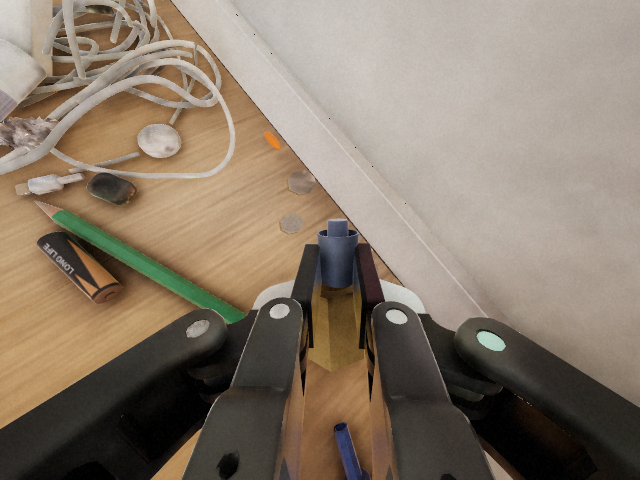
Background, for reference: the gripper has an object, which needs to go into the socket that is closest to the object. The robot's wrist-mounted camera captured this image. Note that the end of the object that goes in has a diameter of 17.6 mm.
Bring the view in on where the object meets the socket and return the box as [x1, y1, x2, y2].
[260, 170, 450, 360]
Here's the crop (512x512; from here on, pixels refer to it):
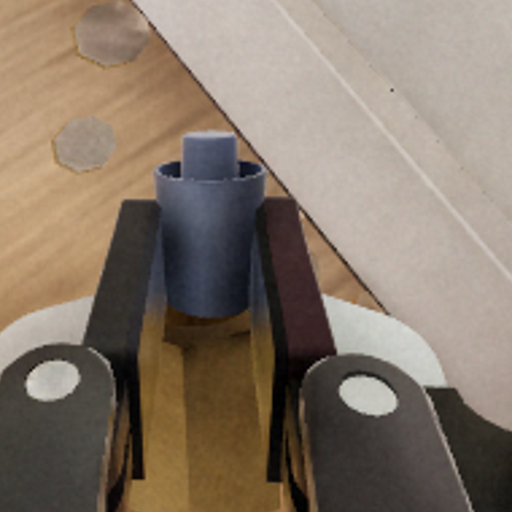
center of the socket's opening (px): (191, 297)
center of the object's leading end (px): (210, 298)
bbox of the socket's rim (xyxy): [132, 273, 250, 326]
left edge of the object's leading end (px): (166, 298)
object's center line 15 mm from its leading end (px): (209, 214)
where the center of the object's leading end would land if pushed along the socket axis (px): (211, 336)
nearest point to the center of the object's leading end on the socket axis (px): (189, 264)
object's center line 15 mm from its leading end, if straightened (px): (207, 214)

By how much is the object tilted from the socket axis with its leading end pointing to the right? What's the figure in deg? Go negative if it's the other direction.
-2

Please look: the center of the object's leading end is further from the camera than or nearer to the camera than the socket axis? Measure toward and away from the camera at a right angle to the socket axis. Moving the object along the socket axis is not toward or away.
nearer

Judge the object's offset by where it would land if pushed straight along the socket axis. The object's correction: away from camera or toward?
Away from the camera.

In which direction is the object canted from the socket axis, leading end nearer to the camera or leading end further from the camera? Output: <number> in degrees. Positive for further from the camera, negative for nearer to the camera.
-1
